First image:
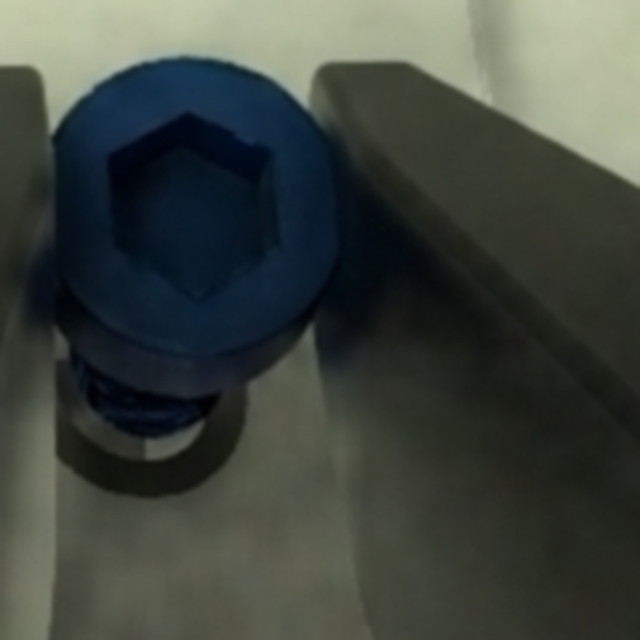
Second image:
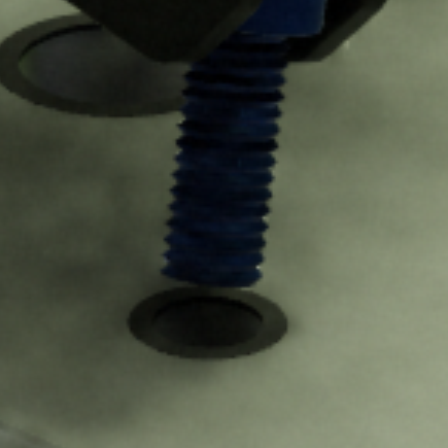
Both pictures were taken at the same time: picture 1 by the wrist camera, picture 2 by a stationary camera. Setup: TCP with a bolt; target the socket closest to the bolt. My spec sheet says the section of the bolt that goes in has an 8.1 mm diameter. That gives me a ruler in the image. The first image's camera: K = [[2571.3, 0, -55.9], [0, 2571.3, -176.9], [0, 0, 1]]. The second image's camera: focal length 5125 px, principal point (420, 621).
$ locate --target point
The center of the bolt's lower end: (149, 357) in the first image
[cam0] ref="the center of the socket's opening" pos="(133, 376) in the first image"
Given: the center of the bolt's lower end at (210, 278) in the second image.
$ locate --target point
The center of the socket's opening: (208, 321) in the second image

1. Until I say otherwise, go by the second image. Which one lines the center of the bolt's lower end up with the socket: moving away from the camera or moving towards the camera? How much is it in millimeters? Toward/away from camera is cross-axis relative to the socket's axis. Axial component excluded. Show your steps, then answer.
The second image: leading end at (210, 278), socket at (208, 321)
The first image: leading end at (149, 357), socket at (133, 376)
Let g be the gap along the axis, d the offset away from the second image's camera, and s the offset to the right in the second image
s ≈ 0.1 mm
In the second image it looks 3.4 mm out along the axis: 0.89 g + 0.46 d = 3.4
In the first image it looks 1.2 mm out along the axis: 0.48 g - 0.88 d + 0.04 s = 1.2
Solving: g = 3.5 mm, d = 0.6 mm
Answer: 0.6 mm towards

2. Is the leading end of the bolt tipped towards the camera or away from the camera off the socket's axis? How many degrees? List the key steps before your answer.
If it were straight, the bolt would be seen about 63° from end-on
It's seen about 81° from end-on
Its rear end leans 81 - 63 = 18° away from the camera, so its leading end points towards the camera
Answer: 18 deg towards
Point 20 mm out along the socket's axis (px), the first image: (289, 230)
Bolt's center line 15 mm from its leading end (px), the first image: (169, 282)
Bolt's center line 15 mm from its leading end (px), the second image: (233, 91)
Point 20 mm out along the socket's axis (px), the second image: (211, 92)
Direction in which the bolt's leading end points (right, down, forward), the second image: [-0.13, 0.97, 0.21]
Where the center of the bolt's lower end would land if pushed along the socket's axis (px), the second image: (209, 318)
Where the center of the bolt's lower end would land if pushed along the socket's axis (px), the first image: (124, 380)
